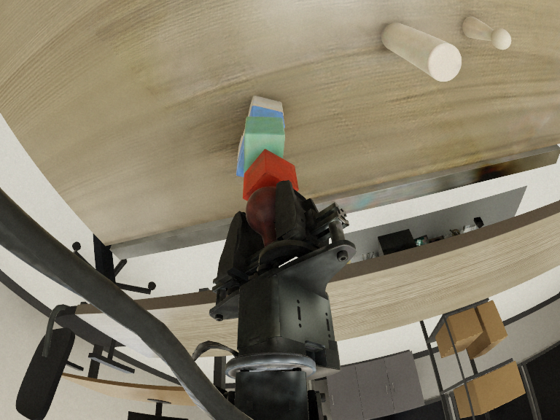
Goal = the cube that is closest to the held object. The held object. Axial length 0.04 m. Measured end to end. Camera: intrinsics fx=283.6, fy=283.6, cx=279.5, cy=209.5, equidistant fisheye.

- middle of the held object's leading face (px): (269, 201)
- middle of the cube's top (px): (270, 194)
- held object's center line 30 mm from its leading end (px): (271, 235)
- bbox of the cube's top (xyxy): [241, 171, 299, 215]
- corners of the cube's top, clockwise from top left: (264, 171), (299, 189), (275, 215), (241, 199)
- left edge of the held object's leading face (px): (248, 202)
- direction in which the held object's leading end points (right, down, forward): [-0.05, -0.70, 0.71]
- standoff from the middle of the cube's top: 5.5 mm
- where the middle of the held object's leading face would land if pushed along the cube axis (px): (269, 196)

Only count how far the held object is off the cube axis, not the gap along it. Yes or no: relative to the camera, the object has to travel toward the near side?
Yes

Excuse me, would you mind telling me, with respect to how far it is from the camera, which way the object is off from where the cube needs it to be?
Too far from the camera

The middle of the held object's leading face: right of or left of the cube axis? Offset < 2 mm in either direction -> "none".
none
